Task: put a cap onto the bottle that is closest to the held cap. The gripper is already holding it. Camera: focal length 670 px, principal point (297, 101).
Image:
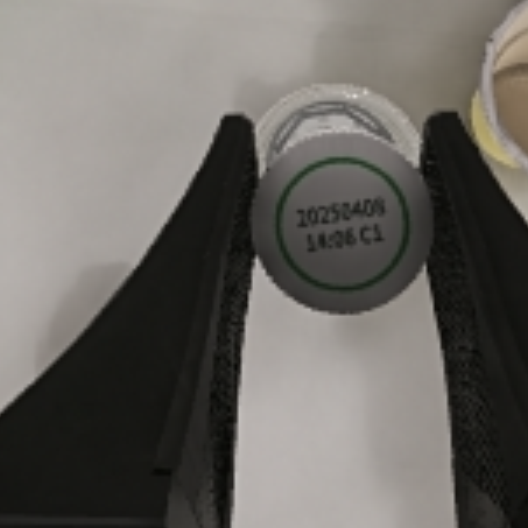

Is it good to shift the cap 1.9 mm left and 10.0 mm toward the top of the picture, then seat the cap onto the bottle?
Not yet. Tilt the cap's top 8.7° toward the top of the picture, pivoting on its lower end. Then make that move, and guide it straight on.
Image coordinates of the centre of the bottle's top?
(330, 162)
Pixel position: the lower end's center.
(339, 210)
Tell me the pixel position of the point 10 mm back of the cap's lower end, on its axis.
(341, 220)
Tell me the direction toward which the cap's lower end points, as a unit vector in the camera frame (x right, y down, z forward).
[0.03, 0.00, 1.00]
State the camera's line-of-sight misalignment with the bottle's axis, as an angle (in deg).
3.6°
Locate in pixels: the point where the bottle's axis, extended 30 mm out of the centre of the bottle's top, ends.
(328, 152)
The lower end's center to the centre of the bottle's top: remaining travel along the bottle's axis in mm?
Can't tell exactly when looking along the axis: about 11 to 27 mm. A side view would help.
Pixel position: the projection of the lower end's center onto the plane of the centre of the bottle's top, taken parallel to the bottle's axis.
(339, 209)
